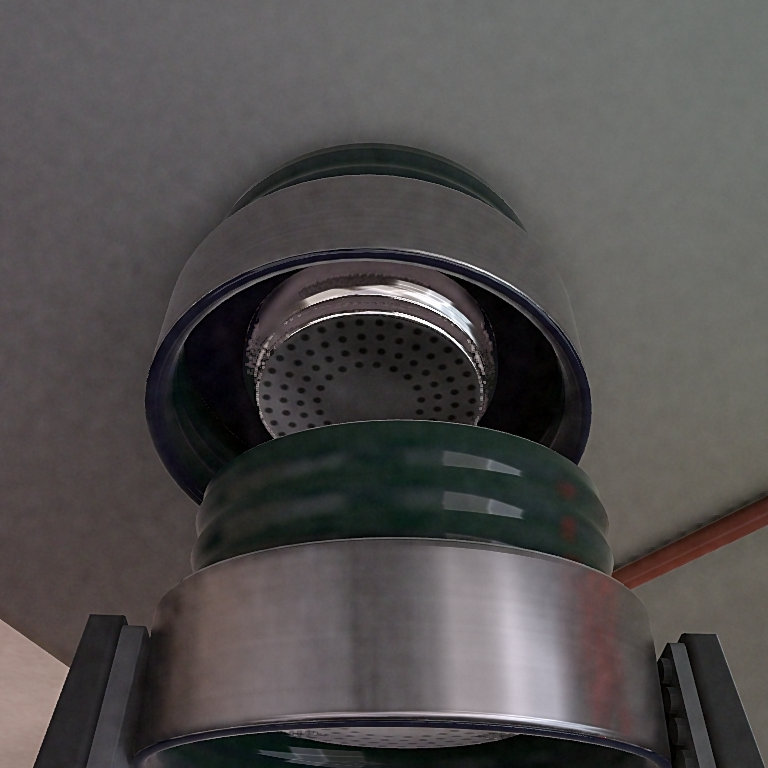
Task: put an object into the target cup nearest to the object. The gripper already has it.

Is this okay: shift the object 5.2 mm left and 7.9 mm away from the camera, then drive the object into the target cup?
Not yet. That move goes the wrong way. Tilt the object's back end 15° toward the camera, pivoting on its leading end. Move the object 5.2 mm left and 7.9 mm toward the camera. Then push it straight in.
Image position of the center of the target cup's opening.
(368, 433)
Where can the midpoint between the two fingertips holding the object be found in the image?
(401, 610)
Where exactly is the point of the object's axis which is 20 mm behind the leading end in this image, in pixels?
(400, 647)
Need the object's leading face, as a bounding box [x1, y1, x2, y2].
[204, 418, 600, 583]
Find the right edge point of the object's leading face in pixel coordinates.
(596, 519)
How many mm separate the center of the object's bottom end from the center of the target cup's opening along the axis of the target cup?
9.5 mm
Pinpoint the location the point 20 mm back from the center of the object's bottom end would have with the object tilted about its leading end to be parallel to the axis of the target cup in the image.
(401, 632)
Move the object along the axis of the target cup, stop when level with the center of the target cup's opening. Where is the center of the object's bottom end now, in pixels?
(401, 468)
